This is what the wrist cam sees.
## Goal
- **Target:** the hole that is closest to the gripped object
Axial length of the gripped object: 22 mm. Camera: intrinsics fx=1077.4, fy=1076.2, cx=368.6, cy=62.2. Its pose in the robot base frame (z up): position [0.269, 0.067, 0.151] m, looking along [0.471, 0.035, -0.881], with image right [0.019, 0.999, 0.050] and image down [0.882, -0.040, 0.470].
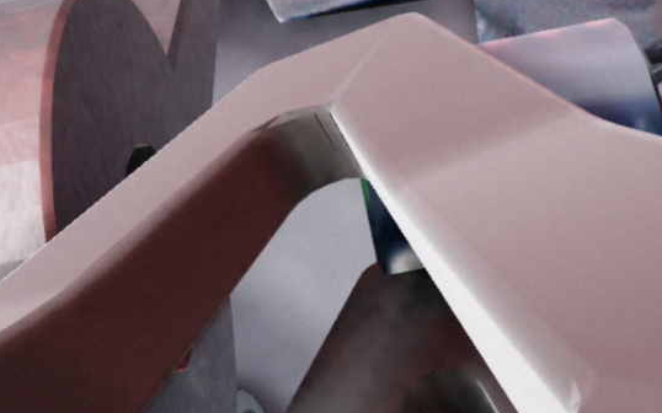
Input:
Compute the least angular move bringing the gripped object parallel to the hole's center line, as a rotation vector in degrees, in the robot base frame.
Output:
[4, 1, 2]

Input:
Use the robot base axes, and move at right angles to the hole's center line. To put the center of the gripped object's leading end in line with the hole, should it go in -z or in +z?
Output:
-z

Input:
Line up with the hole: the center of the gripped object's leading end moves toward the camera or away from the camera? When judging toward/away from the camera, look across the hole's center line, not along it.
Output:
Away

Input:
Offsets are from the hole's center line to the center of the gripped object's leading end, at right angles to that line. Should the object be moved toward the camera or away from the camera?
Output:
away from the camera

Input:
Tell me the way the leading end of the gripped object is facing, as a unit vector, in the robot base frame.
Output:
[0.14, -0.99, 0.07]

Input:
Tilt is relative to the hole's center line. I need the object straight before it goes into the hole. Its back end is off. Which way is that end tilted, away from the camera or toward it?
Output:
Away from the camera.

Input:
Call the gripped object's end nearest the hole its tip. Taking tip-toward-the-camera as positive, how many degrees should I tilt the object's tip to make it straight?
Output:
-5 degrees

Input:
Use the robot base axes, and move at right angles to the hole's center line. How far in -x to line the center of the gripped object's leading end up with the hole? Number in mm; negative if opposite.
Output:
-7.0

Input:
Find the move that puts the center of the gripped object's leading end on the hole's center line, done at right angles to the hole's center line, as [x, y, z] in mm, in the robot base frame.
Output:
[7.0, 1.3, -4.3]

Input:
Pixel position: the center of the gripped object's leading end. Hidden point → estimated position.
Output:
(359, 173)

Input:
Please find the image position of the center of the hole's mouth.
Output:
(162, 256)

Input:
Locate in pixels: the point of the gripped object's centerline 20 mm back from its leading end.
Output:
(612, 122)

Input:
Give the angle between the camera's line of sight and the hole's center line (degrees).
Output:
75 degrees

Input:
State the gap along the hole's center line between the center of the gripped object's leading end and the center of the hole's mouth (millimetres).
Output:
18.3 mm

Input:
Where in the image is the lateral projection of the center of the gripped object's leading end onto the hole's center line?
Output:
(374, 213)

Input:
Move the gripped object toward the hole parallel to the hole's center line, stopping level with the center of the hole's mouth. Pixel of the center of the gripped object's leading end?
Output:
(129, 219)
